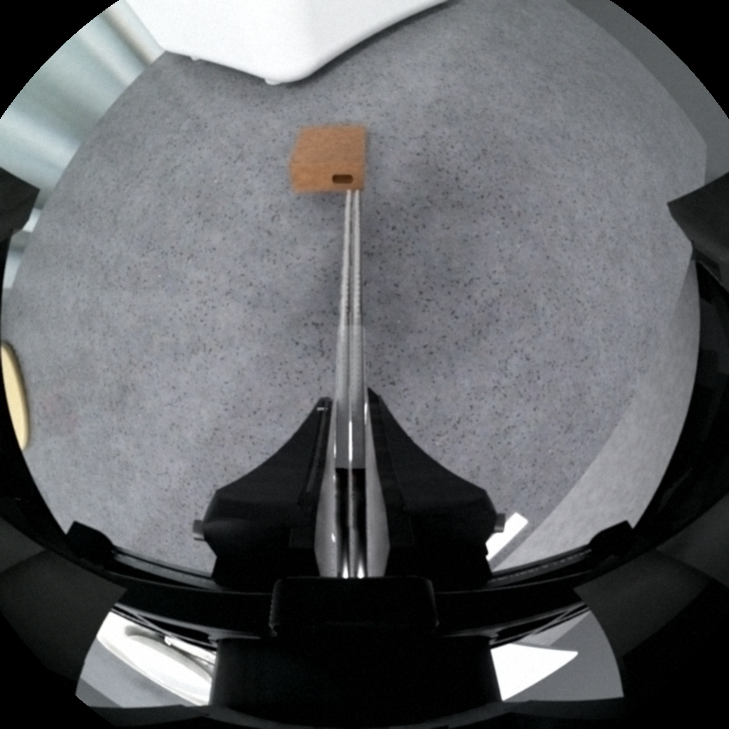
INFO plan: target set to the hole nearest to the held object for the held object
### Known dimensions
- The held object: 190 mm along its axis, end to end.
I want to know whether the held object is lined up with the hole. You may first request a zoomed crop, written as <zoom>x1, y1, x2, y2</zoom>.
<zoom>310, 150, 410, 250</zoom>
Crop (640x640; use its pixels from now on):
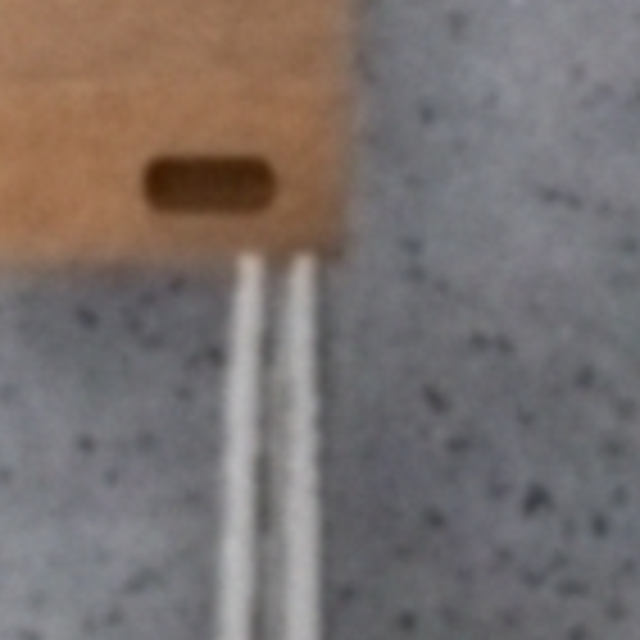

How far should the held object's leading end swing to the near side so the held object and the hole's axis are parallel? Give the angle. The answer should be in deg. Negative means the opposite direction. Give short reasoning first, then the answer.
Leading end at (280, 265)
30 mm back along its center line: (273, 549)
If it were straight, that would be at (267, 511)
The difference has a component of 40.1 px to the far side
At about 8.98 px/mm, that's 40.1 / 8.98 = 4.5 mm
Its tail end leans asin(4.5 / 30) = 9° that way, so its leading end points to the near side
=> -9

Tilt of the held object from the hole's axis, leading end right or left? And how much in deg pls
left, 1 degree

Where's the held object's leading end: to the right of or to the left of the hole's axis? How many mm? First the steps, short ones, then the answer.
Leading end at (280, 265), hole at (209, 185)
Gap along the axis ≈ 12.2 mm
Pushed straight in, it lands at (285, 183)
Its miss has a component of 75.8 px right
Scale that way ≈ 11.41 px/mm
Offset = 75.8 / 11.41 = 6.6 mm
=> right, 6.6 mm
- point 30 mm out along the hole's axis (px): (187, 404)
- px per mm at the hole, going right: 11.4
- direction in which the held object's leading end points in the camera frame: [0.00, -0.98, 0.18]
